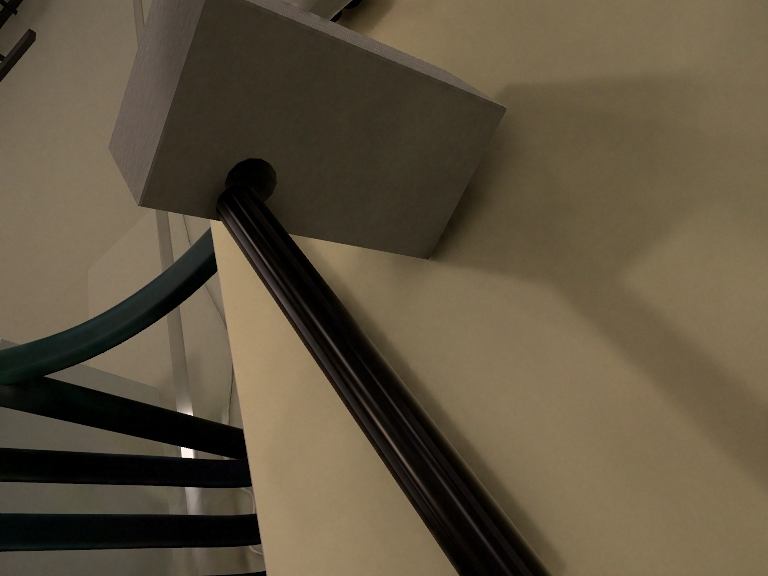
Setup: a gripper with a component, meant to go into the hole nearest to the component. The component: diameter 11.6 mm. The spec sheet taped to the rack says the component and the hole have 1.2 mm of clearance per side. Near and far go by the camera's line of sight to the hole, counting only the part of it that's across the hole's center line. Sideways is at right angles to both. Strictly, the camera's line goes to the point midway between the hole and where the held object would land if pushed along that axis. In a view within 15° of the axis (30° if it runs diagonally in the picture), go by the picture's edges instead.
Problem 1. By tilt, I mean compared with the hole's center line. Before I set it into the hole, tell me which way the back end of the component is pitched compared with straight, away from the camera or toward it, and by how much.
Away from the camera by 3°
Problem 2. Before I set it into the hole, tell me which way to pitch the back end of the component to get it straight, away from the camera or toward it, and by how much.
Toward the camera by 3°
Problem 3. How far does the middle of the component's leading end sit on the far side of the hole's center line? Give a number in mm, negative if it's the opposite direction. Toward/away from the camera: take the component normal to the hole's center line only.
2.2
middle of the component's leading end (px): (237, 204)
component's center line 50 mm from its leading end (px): (323, 323)
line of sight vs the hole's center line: 33 deg
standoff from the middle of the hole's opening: 0.9 mm
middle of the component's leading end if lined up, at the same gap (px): (252, 184)
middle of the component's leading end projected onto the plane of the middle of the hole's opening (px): (236, 203)
